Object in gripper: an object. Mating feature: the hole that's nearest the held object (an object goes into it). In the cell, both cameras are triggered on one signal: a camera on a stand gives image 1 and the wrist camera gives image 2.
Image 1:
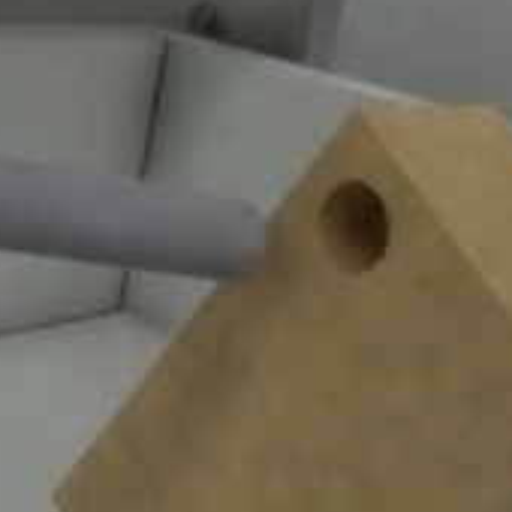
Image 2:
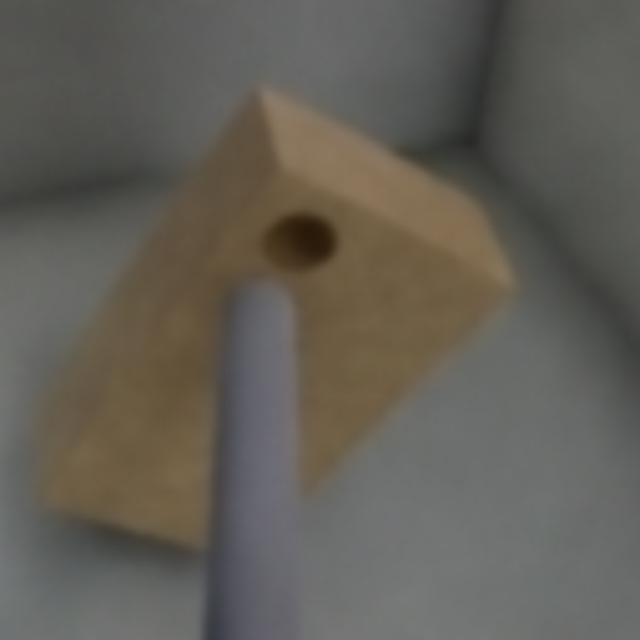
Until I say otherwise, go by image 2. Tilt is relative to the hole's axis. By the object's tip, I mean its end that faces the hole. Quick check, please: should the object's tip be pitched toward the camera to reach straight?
Yes

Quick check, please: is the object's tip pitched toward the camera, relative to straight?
No

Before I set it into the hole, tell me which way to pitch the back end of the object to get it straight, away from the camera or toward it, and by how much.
Away from the camera by 9°

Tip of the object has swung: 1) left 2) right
2

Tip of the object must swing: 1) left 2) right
1

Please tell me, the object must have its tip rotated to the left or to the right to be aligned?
To the left.

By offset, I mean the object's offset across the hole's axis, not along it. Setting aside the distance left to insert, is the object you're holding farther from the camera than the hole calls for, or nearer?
Farther

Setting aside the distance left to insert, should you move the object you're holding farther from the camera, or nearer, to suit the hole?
Nearer

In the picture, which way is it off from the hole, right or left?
left
